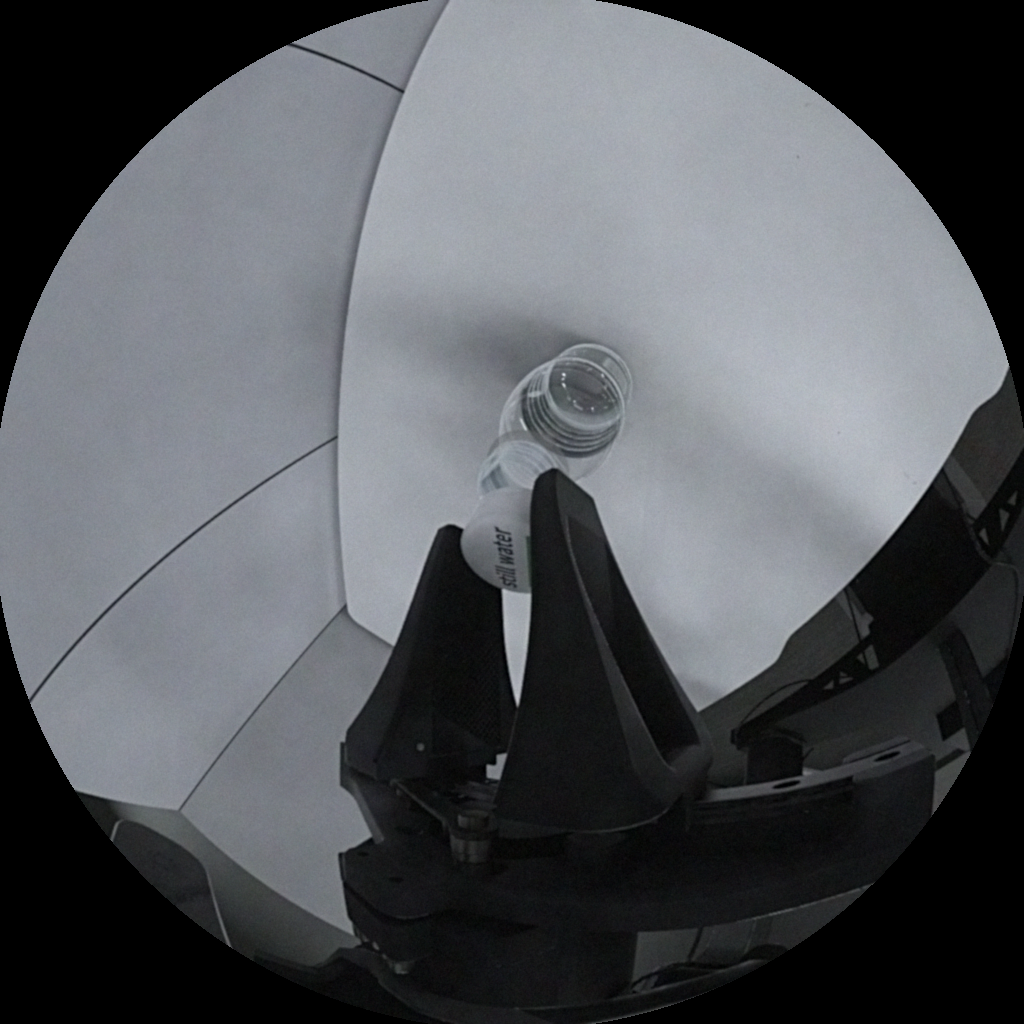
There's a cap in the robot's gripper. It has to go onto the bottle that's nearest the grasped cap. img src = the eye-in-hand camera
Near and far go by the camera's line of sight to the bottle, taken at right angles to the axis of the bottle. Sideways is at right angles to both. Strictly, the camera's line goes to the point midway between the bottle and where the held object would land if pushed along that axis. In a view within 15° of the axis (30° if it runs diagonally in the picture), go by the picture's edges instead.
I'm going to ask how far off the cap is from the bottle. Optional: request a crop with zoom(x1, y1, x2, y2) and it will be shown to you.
zoom(410, 420, 610, 620)
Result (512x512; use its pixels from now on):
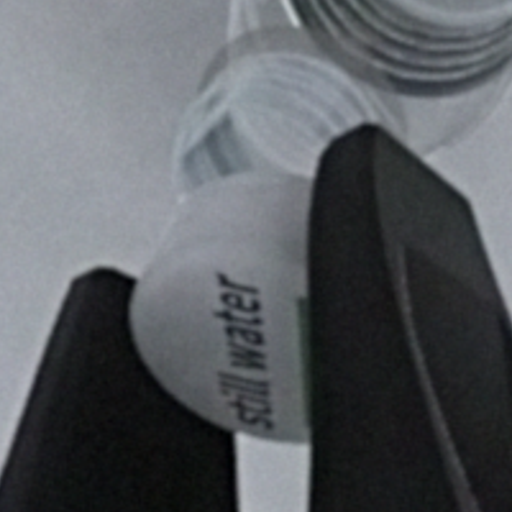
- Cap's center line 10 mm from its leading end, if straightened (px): x=261, y=335
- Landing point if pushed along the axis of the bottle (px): x=327, y=219
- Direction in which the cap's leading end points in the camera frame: [0.27, -0.63, 0.73]
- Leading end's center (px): x=291, y=282
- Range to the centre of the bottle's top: 11.8 cm
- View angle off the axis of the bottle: 37°
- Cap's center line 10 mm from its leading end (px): x=268, y=344
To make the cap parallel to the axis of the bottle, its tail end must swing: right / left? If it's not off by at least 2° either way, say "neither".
Left
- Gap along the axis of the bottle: 14.1 mm
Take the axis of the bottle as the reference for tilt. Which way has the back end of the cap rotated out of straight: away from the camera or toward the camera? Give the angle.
Away from the camera, 4°
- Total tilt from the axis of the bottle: 8°
